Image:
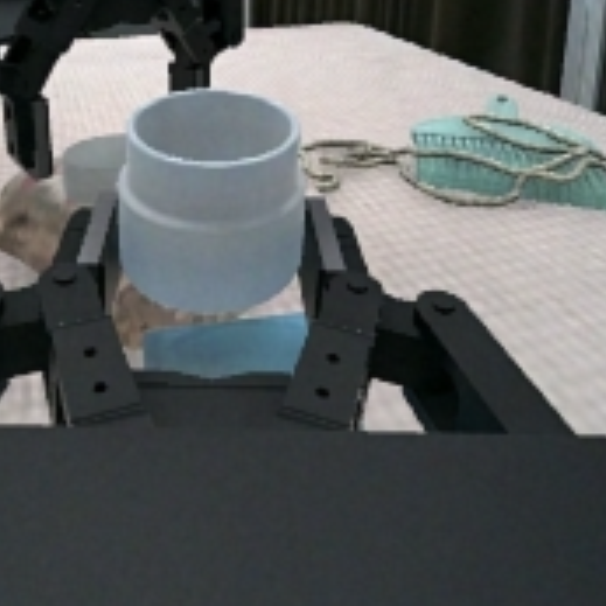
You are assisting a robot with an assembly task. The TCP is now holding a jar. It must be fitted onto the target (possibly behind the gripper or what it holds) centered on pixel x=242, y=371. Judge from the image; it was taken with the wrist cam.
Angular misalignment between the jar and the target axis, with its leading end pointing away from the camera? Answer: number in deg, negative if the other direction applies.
+8

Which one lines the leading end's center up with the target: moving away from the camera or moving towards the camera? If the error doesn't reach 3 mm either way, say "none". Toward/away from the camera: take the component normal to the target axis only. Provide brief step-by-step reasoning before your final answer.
Leading end at (211, 254), target at (242, 371)
Gap along the axis ≈ 28.4 mm
Pushed straight on, it lands at (212, 344)
Its miss has a component of 28.2 px away from the camera
Scale that way ≈ 2.27 px/mm
Offset = 28.2 / 2.27 = 12.4 mm
So: towards

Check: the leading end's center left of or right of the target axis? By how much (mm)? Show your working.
Leading end at (211, 254), target at (242, 371)
Gap along the axis ≈ 28.4 mm
Pushed straight on, it lands at (212, 344)
Its miss has a component of 29.5 px left
Scale that way ≈ 3.57 px/mm
Offset = 29.5 / 3.57 = 8.3 mm
So: left, 8.3 mm
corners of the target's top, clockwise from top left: (142, 330), (306, 310), (363, 421), (157, 453)
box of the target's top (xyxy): [142, 310, 363, 453]
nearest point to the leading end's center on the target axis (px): (241, 277)
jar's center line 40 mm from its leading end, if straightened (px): (208, 118)
